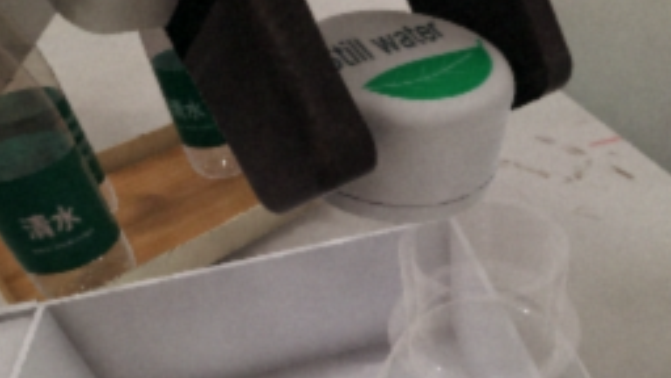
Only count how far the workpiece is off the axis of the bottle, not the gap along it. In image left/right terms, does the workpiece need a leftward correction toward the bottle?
No

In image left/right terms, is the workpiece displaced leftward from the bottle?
Yes

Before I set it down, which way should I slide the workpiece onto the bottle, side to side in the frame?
Right

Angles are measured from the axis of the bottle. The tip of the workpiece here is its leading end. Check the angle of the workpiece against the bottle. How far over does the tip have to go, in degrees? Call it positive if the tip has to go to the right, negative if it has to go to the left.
+11°

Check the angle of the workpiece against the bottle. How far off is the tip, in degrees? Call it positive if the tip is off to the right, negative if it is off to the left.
-11°

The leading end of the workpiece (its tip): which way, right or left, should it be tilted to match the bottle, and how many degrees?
Right, 11°

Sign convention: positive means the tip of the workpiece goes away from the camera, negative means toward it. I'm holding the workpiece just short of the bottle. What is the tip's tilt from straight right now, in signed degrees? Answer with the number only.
7

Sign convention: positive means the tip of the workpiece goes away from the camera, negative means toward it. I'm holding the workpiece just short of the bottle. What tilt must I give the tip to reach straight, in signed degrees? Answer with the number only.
-7

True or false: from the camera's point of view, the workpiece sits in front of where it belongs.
False
